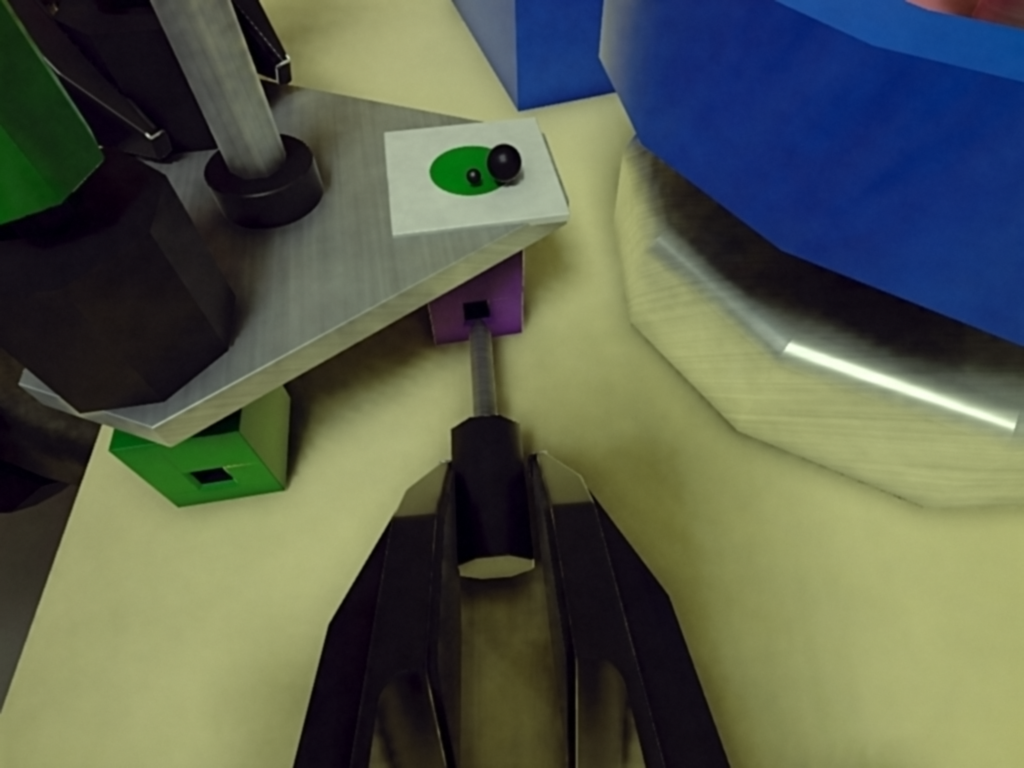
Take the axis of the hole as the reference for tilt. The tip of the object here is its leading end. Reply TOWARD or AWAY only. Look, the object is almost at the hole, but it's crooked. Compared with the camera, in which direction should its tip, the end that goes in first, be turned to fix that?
AWAY

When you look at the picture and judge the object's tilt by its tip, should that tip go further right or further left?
The tip should go further left.
